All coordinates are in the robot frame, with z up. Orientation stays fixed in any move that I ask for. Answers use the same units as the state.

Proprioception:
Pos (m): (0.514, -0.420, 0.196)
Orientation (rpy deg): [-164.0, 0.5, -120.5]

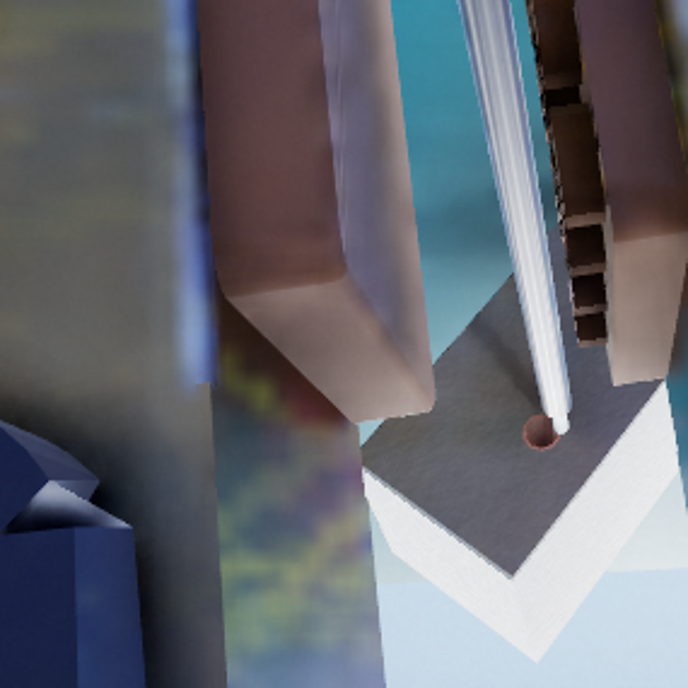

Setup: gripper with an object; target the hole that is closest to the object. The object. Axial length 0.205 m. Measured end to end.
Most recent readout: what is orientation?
[-164.0, 0.5, -120.5]
